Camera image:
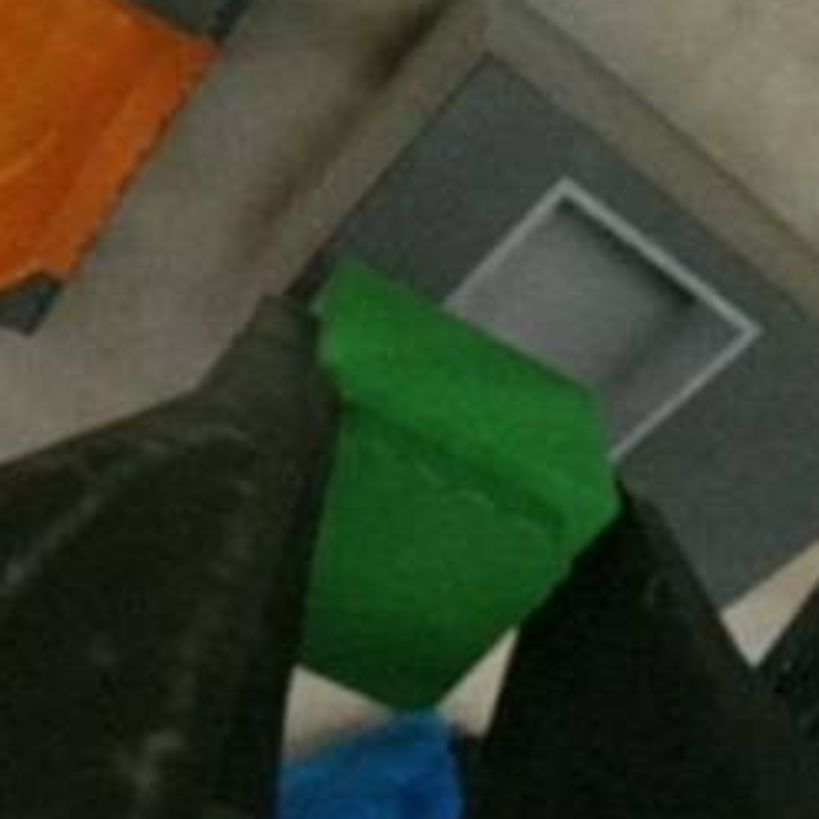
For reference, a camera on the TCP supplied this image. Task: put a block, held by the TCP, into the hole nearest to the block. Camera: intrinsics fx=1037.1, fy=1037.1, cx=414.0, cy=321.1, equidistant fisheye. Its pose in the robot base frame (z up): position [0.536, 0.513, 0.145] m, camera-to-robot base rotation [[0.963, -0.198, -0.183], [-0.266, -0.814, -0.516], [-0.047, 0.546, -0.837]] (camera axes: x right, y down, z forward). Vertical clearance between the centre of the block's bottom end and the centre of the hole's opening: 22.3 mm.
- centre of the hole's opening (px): x=570, y=352
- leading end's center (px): x=392, y=433
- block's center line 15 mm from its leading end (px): x=382, y=522
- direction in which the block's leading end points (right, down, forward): [0.04, -0.47, 0.88]
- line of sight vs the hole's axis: 35°
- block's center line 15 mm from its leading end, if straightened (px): x=382, y=533
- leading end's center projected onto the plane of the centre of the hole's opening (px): x=403, y=318

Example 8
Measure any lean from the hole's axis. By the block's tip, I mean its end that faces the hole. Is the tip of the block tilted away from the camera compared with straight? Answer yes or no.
yes

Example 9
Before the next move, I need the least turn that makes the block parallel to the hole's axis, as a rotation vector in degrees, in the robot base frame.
[5, -2, 0]

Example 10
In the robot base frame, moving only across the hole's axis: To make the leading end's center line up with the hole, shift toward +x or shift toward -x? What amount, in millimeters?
18.9 mm +x

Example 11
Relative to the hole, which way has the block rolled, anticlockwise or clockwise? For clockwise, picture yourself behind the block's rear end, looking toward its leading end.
anticlockwise

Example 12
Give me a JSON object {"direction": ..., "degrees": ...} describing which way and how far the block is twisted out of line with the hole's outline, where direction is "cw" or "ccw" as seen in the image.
{"direction": "ccw", "degrees": 6}

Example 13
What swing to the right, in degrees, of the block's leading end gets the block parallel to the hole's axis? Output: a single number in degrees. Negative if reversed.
0

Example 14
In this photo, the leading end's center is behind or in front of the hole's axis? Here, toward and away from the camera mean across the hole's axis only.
in front

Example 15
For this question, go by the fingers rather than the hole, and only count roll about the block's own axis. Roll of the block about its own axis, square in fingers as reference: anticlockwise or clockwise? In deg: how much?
1° clockwise

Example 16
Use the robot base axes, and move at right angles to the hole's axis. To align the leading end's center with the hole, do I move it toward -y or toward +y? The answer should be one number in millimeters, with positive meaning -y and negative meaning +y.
9.9

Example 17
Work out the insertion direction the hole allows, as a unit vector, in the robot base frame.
[0.00, 0.00, -1.00]

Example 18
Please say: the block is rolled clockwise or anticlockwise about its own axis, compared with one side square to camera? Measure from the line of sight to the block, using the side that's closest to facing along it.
clockwise

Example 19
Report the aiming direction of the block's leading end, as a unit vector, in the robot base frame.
[-0.03, -0.09, -1.00]
